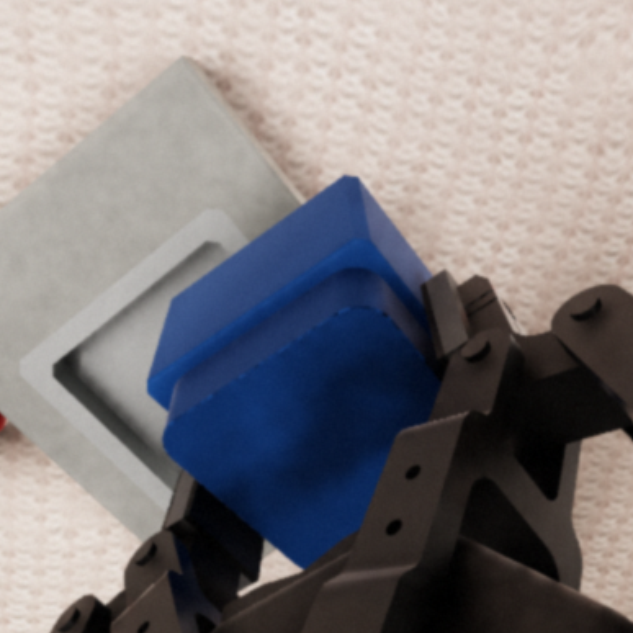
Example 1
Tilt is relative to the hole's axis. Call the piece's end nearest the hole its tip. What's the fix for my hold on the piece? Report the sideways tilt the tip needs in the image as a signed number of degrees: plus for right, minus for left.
-3°

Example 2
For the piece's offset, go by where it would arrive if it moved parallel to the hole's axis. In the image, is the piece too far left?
No

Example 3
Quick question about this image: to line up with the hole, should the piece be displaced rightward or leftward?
It should be displaced leftward.

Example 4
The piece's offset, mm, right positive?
34.8 mm

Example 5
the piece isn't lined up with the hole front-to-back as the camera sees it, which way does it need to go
back, away from the camera

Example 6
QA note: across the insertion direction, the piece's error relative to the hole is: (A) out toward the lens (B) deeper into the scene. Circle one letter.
A

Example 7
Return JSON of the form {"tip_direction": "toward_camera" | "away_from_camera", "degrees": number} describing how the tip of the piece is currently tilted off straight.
{"tip_direction": "toward_camera", "degrees": 12}

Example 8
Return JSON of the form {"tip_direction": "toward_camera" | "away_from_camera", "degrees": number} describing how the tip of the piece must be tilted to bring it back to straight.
{"tip_direction": "away_from_camera", "degrees": 12}

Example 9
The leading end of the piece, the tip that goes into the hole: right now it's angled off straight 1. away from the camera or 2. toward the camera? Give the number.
2
